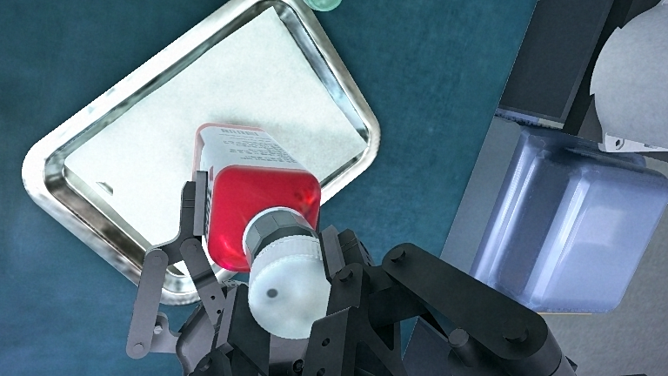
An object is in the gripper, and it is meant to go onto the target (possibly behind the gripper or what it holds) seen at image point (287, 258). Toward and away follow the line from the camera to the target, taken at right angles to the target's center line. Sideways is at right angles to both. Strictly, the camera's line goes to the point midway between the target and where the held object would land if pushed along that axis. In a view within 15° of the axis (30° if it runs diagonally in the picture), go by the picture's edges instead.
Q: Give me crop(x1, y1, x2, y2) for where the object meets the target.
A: crop(230, 190, 380, 340)
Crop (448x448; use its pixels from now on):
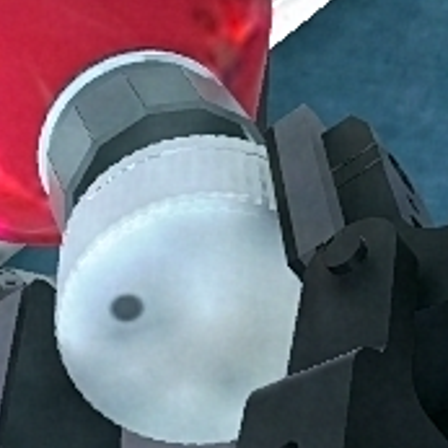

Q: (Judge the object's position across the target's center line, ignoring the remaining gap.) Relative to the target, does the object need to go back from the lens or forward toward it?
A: Forward toward the lens, 1.8 mm.

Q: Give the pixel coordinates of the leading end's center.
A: [201, 256]

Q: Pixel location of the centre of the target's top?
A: [173, 203]

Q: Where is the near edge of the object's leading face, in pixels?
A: [141, 145]

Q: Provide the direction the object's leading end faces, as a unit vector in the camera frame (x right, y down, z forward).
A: [-0.13, -0.36, 0.92]

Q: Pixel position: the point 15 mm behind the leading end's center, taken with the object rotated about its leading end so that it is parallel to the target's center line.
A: [232, 311]

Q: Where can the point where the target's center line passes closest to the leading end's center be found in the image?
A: [197, 246]

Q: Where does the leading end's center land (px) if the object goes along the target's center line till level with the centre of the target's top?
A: [176, 213]
